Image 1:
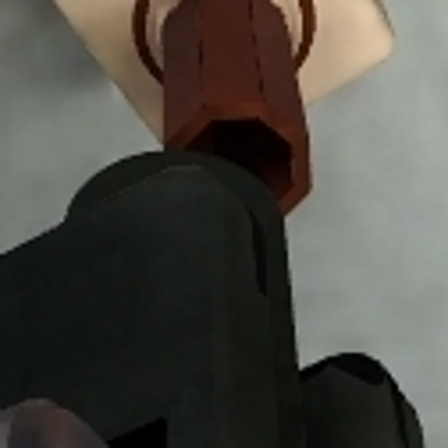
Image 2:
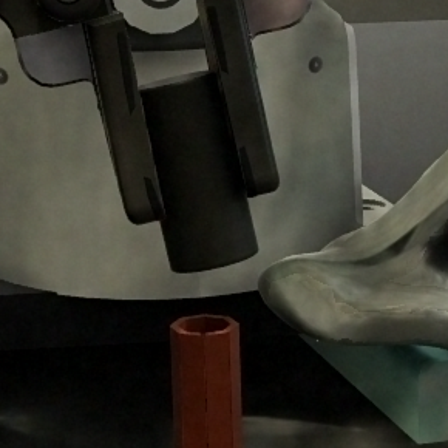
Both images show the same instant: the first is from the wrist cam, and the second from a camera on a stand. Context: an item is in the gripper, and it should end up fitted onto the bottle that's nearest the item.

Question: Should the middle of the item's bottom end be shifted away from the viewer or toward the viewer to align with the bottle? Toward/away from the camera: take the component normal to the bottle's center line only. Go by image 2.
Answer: toward
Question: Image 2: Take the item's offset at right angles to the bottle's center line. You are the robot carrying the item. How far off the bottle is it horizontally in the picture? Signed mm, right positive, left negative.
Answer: +2.4 mm
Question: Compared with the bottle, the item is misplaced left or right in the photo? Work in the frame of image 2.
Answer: Right
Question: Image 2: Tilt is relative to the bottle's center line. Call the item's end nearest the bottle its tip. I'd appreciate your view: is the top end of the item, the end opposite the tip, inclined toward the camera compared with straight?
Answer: No
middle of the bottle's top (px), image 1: (237, 169)
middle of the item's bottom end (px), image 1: (173, 233)
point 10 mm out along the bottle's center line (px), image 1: (243, 227)
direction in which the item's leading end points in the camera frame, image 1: [0.04, -0.56, 0.83]
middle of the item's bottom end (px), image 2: (215, 260)
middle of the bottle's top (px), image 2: (204, 324)
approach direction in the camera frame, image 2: [0.04, 0.97, 0.22]
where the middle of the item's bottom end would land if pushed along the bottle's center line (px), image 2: (216, 316)
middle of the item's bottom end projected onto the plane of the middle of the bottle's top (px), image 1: (173, 169)
